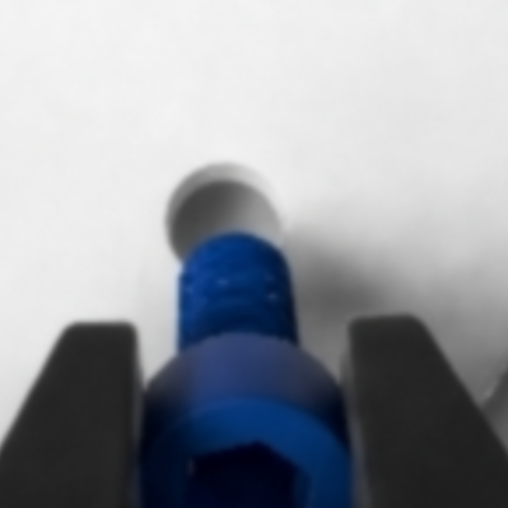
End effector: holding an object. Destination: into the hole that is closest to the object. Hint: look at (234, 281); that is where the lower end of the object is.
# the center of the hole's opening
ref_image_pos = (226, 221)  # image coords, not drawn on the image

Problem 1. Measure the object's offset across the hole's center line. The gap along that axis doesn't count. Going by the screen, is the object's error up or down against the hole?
The error is down on the screen.
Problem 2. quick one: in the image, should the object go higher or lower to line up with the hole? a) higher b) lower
a
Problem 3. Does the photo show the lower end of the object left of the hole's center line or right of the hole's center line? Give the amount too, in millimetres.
1 mm right
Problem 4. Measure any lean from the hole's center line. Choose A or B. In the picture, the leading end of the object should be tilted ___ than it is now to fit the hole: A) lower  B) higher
A
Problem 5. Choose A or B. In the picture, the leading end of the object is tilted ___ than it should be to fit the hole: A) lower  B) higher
B
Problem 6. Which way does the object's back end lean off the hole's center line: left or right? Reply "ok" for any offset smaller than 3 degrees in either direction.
ok
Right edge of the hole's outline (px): (286, 221)
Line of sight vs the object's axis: 25 degrees
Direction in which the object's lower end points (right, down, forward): [0.03, -0.43, 0.90]
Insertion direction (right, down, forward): [0.05, 0.07, 1.00]
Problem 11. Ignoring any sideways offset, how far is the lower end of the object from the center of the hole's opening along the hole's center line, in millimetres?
Hard to tell when looking along the axis: about 4 to 16 mm. A look from the side would help.
